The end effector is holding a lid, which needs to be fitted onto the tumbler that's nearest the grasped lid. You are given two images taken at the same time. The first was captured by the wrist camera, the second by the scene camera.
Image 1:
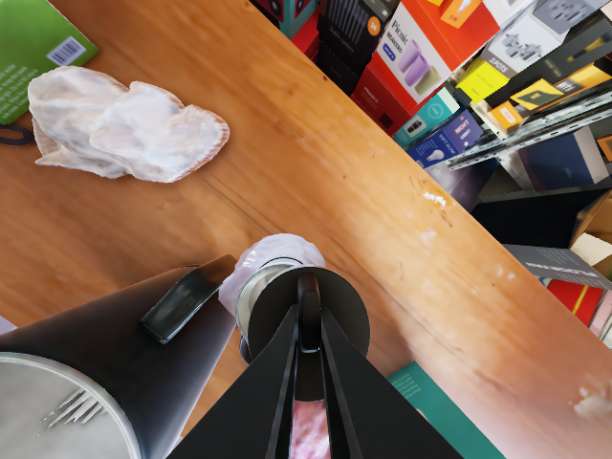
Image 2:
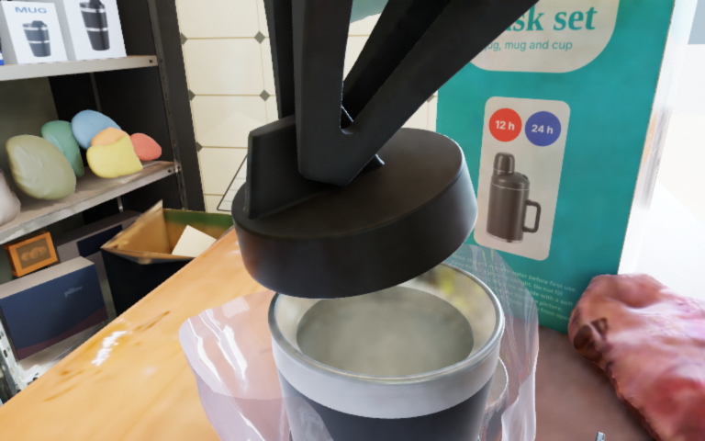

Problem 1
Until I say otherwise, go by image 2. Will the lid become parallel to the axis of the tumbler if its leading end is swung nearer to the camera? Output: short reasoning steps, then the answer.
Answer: Leading end at (356, 221)
10 mm back along its center line: (349, 193)
If it were straight, that would be at (356, 191)
The difference has a component of 1.5 px nearer to the camera
At about 1.04 px/mm, that's 1.5 / 1.04 = 1.4 mm
Its back end leans asin(1.4 / 10) = 8° that way, so its leading end points further from the camera
Answer: Yes
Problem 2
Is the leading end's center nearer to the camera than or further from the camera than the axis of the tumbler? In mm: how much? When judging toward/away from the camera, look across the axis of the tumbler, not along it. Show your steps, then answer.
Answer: Image 2: leading end at (356, 221), tumbler at (384, 301)
Image 1: leading end at (308, 321), tumbler at (282, 309)
Let g be the gap along the axis, d the offset away from image 2's camera, and s the offset to the right in image 2
s ≈ -8.3 mm
In image 2 it looks 24.7 mm out along the axis: 0.85 g + 0.53 d + 0.02 s = 24.7
In image 1 it looks 17.4 mm across the axis (right is positive): 0.92 d - 0.39 s = 17.4
Solving: g = 19.7 mm, d = 15.4 mm
Answer: 15.4 mm further
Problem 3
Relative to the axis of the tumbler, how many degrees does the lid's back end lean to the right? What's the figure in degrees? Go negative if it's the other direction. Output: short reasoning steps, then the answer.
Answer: Leading end at (356, 221)
10 mm back along its center line: (349, 193)
If it were straight, that would be at (356, 191)
The difference has a component of 6.5 px to the left
At about 3.24 px/mm, that's 6.5 / 3.24 = 2.0 mm
Its back end leans asin(2.0 / 10) = 12° that way, so its leading end points to the right
Answer: -12
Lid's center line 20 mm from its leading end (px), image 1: (310, 330)
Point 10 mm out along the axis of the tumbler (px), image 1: (281, 316)
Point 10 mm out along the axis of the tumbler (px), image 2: (384, 271)
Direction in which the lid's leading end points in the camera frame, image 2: [0.22, 0.84, 0.49]
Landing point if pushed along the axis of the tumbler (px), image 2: (357, 276)
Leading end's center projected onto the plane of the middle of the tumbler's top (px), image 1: (305, 308)
